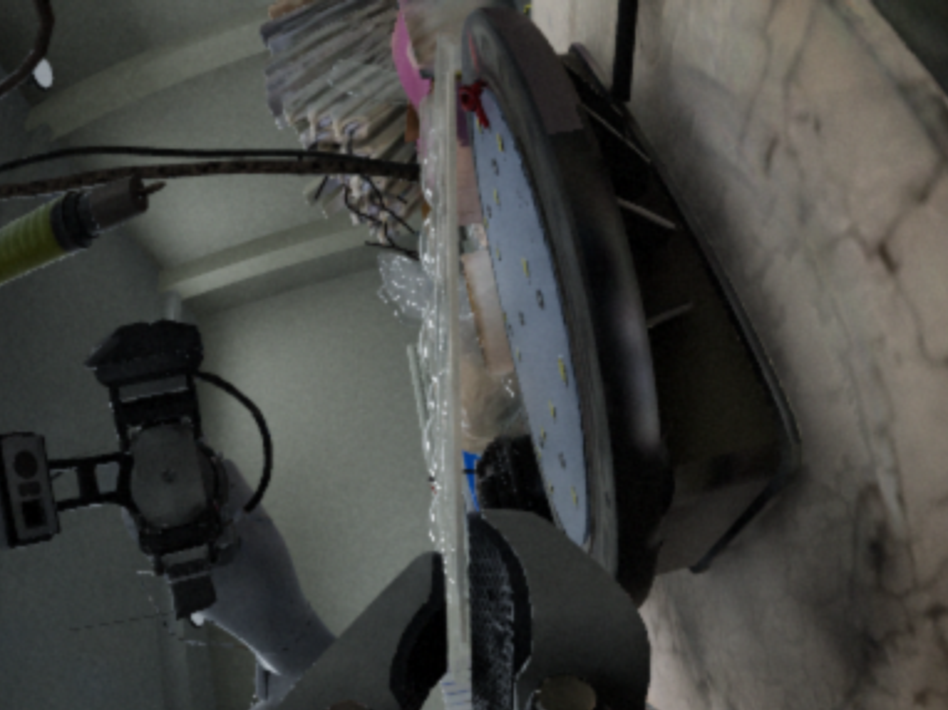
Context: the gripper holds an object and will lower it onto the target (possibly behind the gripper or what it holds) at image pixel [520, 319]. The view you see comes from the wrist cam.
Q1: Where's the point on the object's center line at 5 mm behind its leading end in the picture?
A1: [444, 356]

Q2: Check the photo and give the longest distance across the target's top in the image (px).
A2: 466 px

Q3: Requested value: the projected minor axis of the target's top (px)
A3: 55 px

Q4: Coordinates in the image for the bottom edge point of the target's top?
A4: [565, 535]

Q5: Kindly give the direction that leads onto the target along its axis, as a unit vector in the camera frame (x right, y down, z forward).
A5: [0.98, -0.22, -0.02]

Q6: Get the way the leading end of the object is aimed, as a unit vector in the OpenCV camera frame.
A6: [1.00, -0.02, 0.02]

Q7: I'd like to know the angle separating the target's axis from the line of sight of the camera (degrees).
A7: 84°

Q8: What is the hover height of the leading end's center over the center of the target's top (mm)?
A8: 22.6 mm

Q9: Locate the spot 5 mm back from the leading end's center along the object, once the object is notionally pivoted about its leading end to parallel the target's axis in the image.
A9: [444, 359]

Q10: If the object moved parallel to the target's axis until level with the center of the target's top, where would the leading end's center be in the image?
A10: [529, 341]

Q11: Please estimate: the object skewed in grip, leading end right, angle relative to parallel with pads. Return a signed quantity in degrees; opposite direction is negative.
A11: 89

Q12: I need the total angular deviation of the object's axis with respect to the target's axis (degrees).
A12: 11°
